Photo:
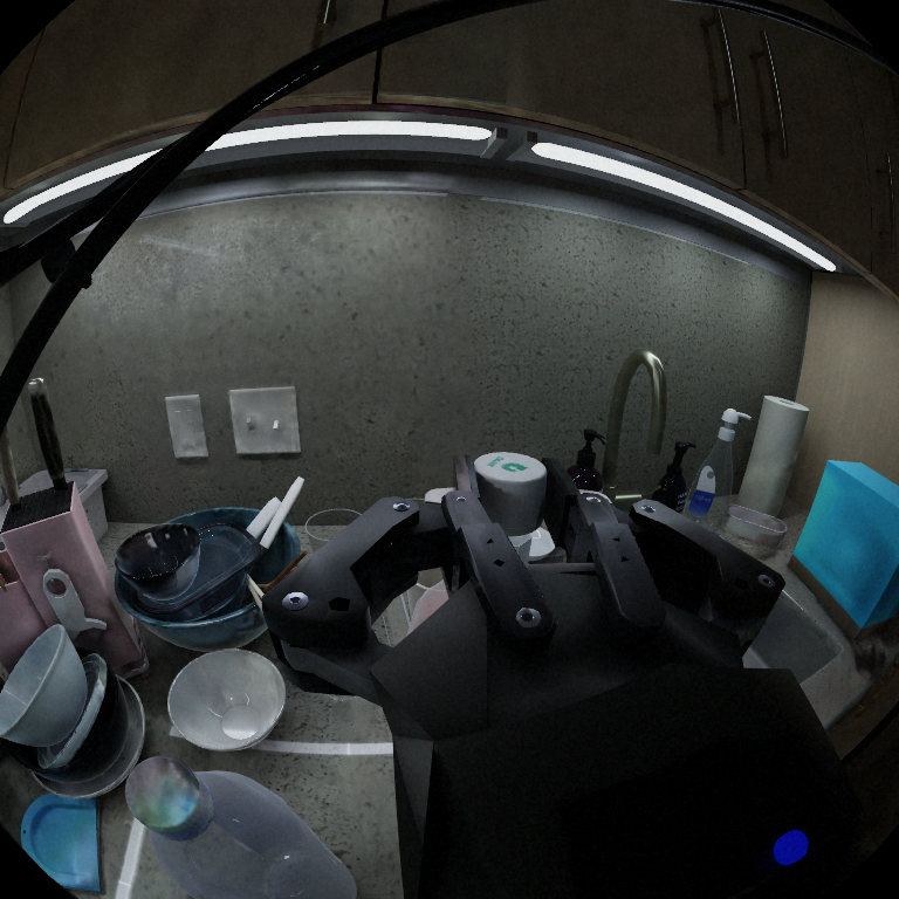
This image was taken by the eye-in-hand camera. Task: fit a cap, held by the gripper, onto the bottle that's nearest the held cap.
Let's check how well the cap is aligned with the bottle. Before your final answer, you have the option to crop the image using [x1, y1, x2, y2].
[400, 420, 580, 600]
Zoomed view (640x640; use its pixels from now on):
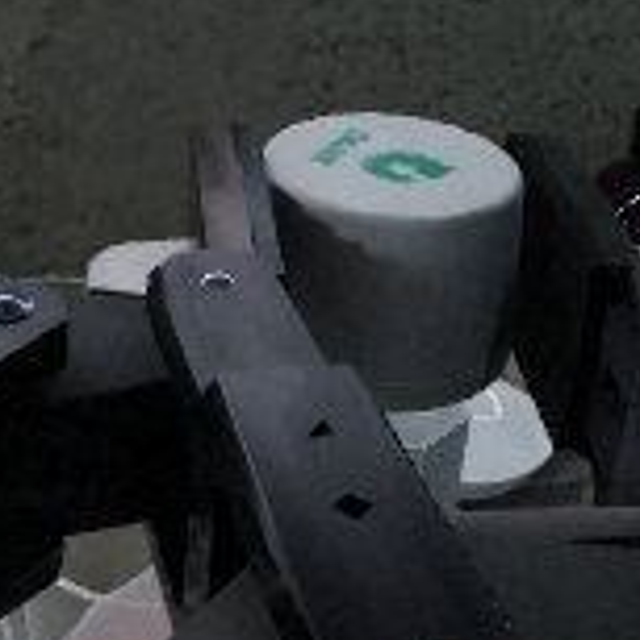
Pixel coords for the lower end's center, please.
(372, 338)
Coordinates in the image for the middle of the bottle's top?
(369, 394)
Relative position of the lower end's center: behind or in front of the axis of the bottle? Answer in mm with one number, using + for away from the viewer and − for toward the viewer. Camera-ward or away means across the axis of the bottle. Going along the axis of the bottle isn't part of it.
-12.1
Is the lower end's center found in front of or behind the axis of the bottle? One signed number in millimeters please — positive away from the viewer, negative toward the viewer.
-12.1
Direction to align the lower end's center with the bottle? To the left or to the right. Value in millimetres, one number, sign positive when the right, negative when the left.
0.5
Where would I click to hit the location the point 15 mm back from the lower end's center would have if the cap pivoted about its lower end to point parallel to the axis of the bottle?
(385, 225)
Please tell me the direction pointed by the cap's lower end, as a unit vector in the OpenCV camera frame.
[-0.04, 0.92, 0.38]
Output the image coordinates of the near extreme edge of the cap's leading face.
(363, 414)
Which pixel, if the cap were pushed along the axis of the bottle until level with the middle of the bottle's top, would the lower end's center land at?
(359, 445)
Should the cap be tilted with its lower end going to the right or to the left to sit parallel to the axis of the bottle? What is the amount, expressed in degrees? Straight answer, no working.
0°
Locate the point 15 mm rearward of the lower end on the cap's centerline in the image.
(385, 226)
